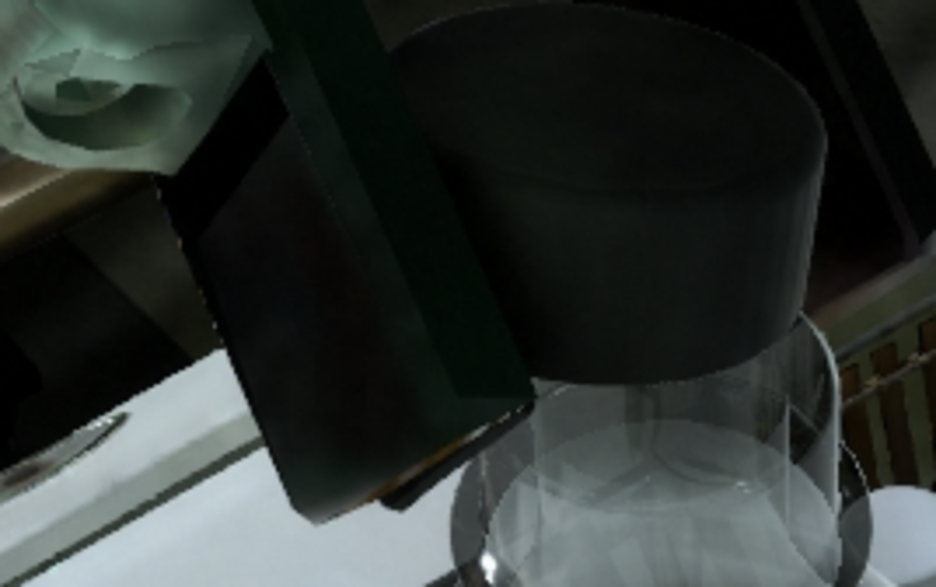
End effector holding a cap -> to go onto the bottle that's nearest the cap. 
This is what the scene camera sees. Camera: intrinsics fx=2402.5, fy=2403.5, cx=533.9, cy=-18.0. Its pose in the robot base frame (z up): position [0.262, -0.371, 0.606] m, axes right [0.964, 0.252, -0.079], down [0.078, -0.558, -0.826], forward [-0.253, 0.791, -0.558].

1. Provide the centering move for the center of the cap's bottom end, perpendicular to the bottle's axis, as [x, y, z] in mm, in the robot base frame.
[5.1, -2.8, 0.0]
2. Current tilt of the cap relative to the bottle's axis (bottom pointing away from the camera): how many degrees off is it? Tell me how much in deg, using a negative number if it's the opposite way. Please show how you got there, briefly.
If it were straight, the cap would be seen about 49° from end-on
It's seen about 60° from end-on
Its tail end leans 60 - 49 = 11° away from the camera, so its bottom points toward the camera
Answer: -11
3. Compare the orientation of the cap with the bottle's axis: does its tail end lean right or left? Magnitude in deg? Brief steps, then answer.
Bottom at [577, 262]
10 mm back along its center line: [594, 128]
If it were straight, that would be at [567, 143]
The difference has a component of 28.4 px right
At about 15.5 px/mm, that's 28.4 / 15.5 = 1.8 mm
Its tail end leans asin(1.8 / 10) = 10° that way, so its bottom points left
Answer: right, 10 deg
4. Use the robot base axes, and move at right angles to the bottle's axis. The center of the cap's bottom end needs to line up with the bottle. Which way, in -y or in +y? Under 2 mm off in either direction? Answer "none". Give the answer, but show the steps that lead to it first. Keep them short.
Move right ≈ 4.2 mm, along [0.96, 0.28, 0.00]
Move away from the camera ≈ -4.1 mm, along [-0.28, 0.96, 0.00]
y: 4.2 × 0.28 + -4.1 × 0.96 = -2.8 mm
Answer: -y
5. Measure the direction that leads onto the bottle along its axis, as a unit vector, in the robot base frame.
[0.00, 0.00, -1.00]
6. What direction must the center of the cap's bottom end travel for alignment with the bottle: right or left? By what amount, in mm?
right, 4.2 mm
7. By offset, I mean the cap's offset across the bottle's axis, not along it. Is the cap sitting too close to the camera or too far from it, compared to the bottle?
Too far
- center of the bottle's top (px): [649, 371]
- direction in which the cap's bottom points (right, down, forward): [-0.10, 0.91, 0.40]
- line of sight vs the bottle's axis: 47 deg
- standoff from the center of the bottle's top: 6.5 mm
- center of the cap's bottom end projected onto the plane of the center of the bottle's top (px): [584, 335]
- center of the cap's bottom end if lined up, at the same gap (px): [644, 298]
